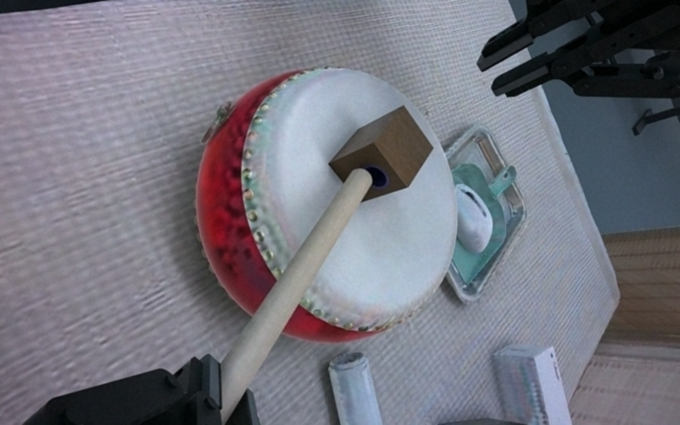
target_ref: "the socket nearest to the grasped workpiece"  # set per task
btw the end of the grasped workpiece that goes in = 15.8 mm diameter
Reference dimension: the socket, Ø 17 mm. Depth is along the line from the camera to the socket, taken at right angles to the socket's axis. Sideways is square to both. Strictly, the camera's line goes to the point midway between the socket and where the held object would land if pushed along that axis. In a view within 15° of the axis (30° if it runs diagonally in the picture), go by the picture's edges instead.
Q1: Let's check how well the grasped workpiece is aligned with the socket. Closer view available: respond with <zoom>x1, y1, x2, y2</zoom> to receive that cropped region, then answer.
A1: <zoom>320, 140, 420, 240</zoom>
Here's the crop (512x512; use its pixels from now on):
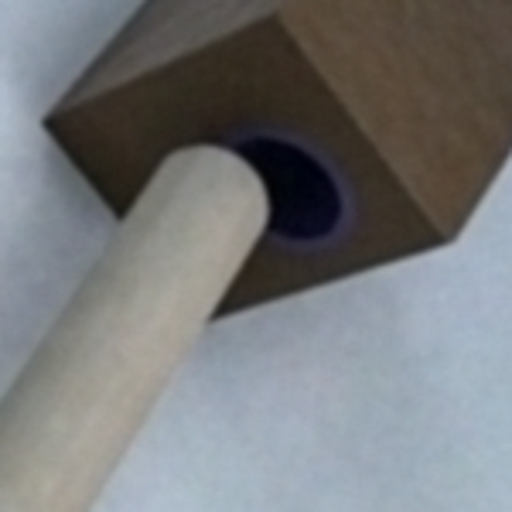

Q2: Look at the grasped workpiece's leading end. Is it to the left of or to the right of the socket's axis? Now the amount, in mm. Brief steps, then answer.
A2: Leading end at (217, 188), socket at (283, 189)
Gap along the axis ≈ 5.1 mm
Pushed straight in, it lands at (235, 165)
Its miss has a component of 53.0 px to the left
Scale that way ≈ 7.52 px/mm
Offset = 53.0 / 7.52 = 7.0 mm
=> 7.0 mm left

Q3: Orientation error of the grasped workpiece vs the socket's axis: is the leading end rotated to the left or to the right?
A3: Left

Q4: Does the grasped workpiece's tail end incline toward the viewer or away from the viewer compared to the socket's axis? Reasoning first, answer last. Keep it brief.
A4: Leading end at (217, 188)
50 mm back along its center line: (58, 434)
If it were straight, that would be at (22, 444)
The difference has a component of 27.1 px toward the viewer
At about 4.54 px/mm, that's 27.1 / 4.54 = 6.0 mm
Its tail end leans asin(6.0 / 50) = 7° that way, so its leading end points away from the viewer
=> Toward

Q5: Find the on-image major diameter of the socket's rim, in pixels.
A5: 128

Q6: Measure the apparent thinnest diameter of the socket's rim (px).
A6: 85

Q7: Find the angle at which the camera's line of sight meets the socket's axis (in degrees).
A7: 49

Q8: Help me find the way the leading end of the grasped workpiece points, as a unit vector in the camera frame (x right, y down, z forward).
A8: [0.41, -0.63, 0.66]

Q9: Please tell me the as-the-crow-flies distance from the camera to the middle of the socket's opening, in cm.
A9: 29.3 cm

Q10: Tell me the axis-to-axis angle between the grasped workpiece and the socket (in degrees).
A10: 8
